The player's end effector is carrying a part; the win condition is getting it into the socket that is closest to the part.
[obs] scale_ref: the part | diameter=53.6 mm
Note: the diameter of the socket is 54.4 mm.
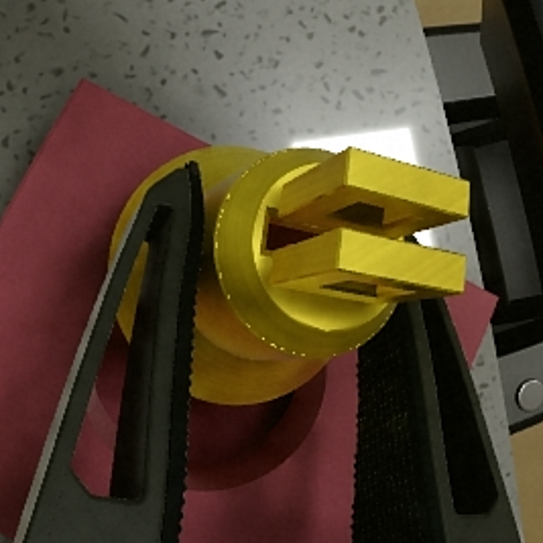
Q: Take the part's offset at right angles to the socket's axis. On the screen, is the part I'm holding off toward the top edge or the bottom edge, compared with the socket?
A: top
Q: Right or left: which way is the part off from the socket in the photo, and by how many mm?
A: Right, 6.3 mm
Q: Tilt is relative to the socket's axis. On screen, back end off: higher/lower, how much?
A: Higher, 4°
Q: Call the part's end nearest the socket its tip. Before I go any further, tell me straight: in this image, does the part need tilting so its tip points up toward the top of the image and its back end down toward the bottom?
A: Yes
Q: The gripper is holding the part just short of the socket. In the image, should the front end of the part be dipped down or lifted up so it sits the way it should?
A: up
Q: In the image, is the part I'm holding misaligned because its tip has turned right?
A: No
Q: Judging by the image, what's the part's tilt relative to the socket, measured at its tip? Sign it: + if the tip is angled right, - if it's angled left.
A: -11°
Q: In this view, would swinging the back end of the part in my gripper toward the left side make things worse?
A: No
